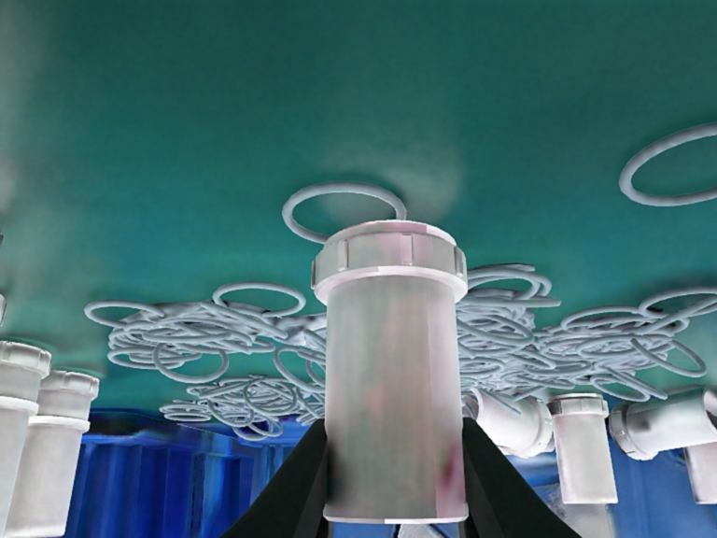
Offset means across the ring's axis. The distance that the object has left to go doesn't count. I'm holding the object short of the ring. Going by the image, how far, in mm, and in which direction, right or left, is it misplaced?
8.9 mm, right
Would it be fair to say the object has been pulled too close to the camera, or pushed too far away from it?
pushed
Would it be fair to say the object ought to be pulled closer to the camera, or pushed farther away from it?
pulled
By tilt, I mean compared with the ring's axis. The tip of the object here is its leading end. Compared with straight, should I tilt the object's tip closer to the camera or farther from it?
Farther from the camera.
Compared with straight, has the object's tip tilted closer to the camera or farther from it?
Closer to the camera.
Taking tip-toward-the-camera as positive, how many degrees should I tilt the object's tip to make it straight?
-2 degrees
